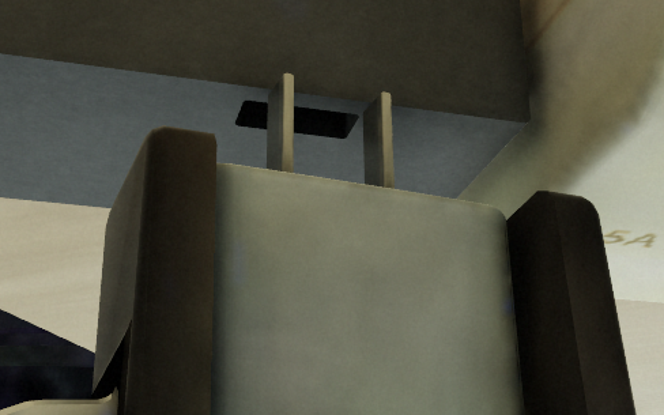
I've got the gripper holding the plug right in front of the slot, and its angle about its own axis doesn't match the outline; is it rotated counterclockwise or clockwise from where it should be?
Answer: It's rotated 8° clockwise from where it should be.

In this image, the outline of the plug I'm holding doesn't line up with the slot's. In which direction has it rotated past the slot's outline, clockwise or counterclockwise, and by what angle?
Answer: Clockwise, 8°.

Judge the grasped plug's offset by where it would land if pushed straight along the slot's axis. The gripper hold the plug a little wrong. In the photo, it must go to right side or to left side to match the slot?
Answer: Left side

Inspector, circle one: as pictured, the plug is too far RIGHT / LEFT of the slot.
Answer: Right

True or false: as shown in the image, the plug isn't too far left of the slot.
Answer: True

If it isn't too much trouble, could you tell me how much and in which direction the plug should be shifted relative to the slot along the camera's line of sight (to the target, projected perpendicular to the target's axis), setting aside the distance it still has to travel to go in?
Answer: 9 mm away from the camera
